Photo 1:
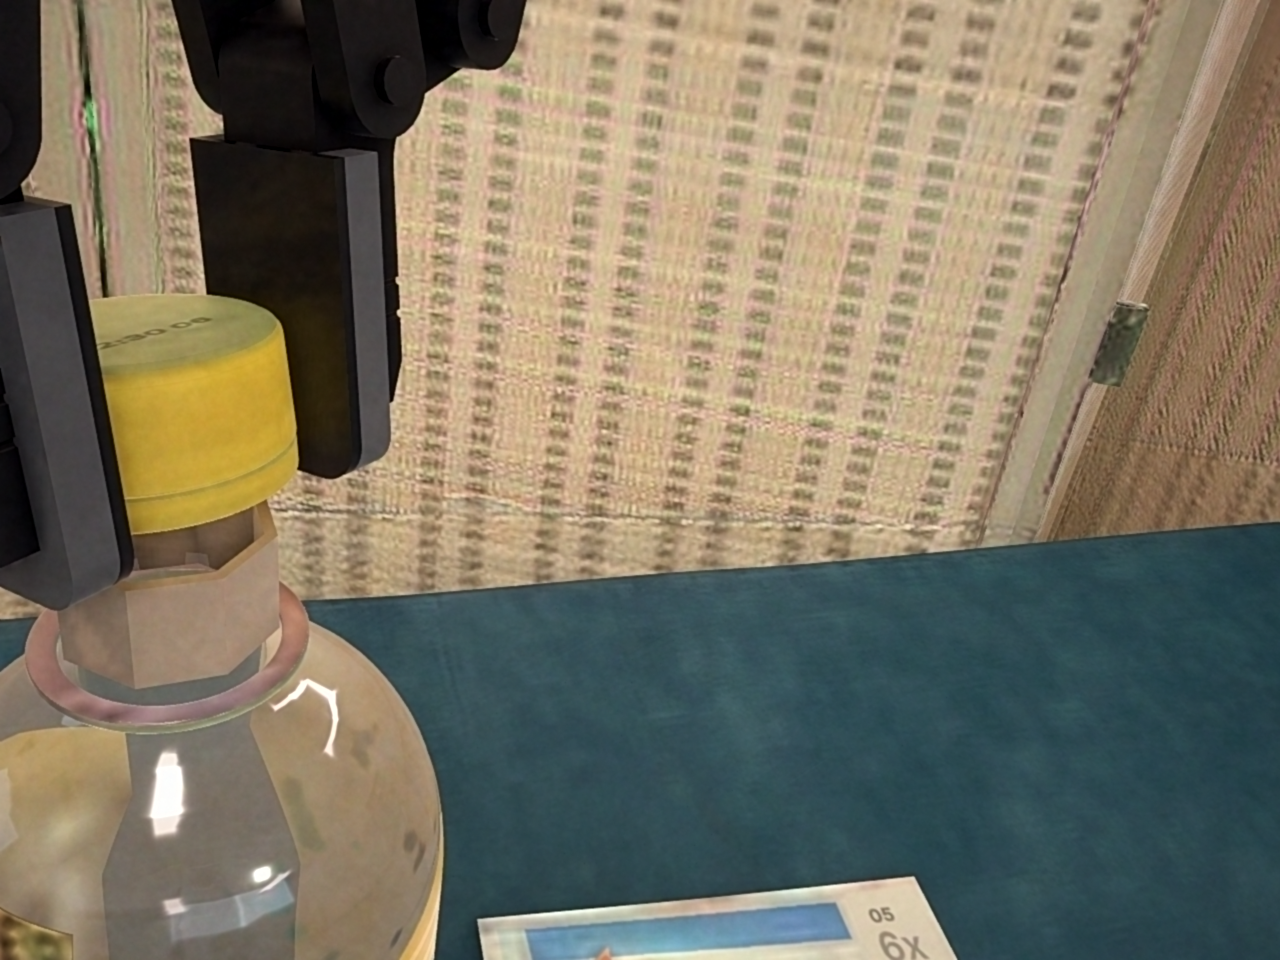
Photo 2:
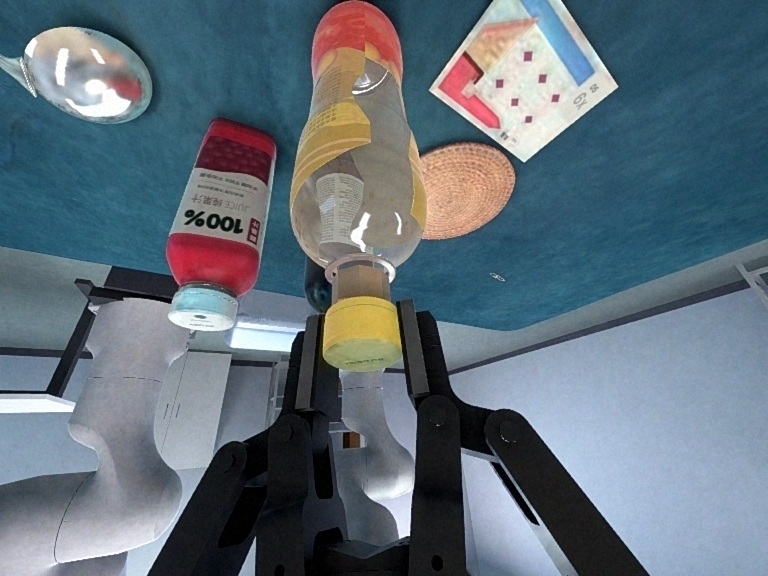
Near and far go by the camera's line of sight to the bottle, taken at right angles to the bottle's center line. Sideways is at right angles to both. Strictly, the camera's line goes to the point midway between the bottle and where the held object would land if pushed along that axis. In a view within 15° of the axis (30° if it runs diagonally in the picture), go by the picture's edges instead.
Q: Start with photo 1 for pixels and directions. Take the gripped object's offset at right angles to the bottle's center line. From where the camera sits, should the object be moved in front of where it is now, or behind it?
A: in front

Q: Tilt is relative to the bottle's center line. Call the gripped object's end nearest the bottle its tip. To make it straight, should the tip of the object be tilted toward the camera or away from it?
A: The tip should be tilted 9° away from the camera.

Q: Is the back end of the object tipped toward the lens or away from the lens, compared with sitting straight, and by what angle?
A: Away from the lens, 9°

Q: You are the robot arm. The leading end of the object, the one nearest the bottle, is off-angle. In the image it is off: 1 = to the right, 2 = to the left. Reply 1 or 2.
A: 1

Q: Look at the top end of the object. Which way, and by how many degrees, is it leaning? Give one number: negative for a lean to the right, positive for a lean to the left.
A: +4°
